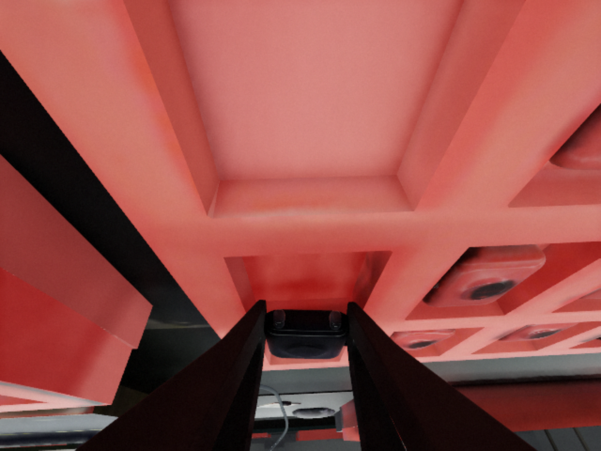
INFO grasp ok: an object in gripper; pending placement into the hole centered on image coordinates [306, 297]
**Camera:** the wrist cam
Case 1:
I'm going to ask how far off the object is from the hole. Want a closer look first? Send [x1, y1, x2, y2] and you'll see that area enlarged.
[140, 120, 470, 450]
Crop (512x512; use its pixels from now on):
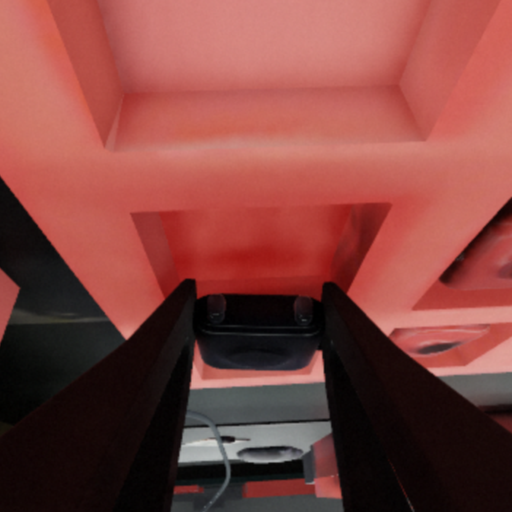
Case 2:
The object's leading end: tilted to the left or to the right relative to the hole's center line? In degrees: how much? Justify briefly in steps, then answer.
Leading end at [257, 320]
10 mm back along its center line: [257, 357]
If it were straight, that would be at [259, 358]
The difference has a component of 2.5 px to the left
At about 3.64 px/mm, that's 2.5 / 3.64 = 0.7 mm
Its tail end leans asin(0.7 / 10) = 4° that way, so its leading end points to the right
=> 4° right
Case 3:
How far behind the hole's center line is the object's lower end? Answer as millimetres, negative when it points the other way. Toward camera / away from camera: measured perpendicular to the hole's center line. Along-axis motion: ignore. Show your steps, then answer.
Leading end at [257, 320], hole at [258, 275]
Gap along the axis ≈ 1.4 mm
Pushed straight in, it lands at [257, 315]
Its miss has a component of 39.6 px away from the viewer
Scale that way ≈ 1.42 px/mm
Offset = 39.6 / 1.42 = 27.9 mm
=> 27.9
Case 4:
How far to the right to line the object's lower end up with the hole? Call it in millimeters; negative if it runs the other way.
1.0
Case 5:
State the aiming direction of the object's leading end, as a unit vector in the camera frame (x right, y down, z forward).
[0.02, -0.76, 0.65]
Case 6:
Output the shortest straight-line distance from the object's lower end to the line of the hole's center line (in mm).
27.9
